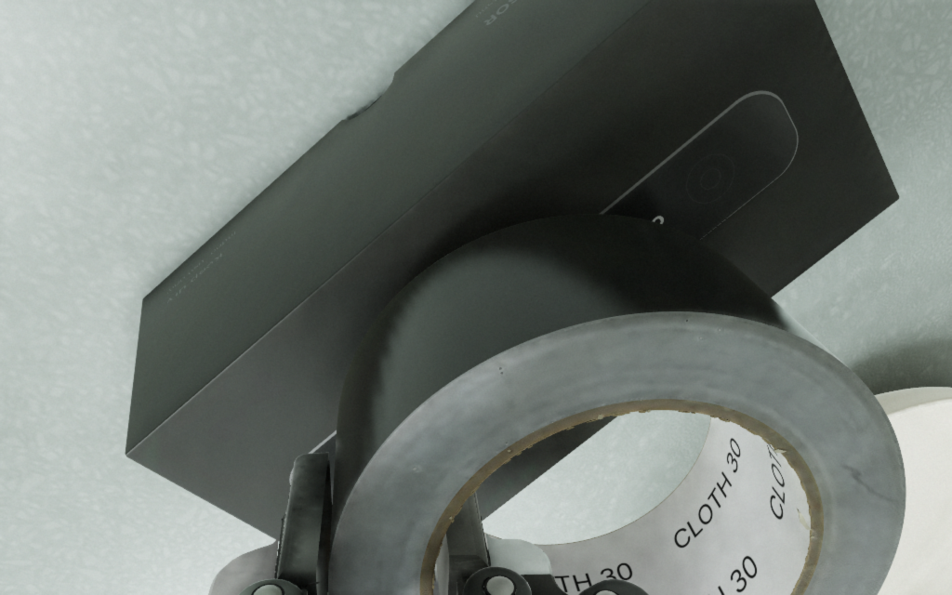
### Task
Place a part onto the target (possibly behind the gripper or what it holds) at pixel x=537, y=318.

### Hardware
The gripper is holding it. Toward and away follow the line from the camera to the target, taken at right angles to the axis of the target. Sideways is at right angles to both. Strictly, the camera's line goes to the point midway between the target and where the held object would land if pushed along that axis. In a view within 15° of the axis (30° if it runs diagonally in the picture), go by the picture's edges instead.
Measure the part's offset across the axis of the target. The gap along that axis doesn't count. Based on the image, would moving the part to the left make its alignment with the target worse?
Yes
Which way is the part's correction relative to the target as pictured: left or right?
Right
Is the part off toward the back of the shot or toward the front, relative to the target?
Toward the back
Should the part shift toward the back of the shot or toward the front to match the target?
Toward the front
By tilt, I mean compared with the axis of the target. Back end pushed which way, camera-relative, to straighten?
Away from the camera.
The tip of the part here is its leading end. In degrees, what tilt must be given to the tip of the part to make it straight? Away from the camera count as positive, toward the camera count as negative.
-10°
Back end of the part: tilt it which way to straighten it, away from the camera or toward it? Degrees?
Away from the camera, 10°
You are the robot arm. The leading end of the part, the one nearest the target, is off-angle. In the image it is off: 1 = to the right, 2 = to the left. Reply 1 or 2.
1
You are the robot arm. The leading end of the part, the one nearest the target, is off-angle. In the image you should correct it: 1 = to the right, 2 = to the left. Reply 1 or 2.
2
